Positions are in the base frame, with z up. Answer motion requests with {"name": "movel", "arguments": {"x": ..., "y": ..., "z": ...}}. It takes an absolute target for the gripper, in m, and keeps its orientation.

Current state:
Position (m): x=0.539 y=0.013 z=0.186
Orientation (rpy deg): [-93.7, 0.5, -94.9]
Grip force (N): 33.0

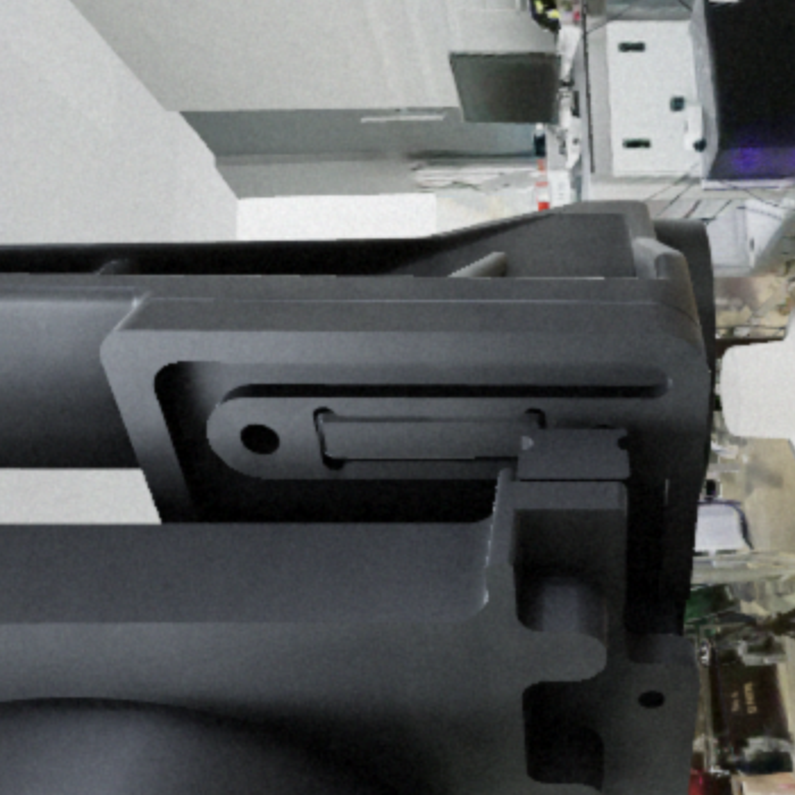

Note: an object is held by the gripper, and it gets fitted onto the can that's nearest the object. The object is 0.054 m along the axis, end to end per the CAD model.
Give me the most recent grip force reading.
33.0 N
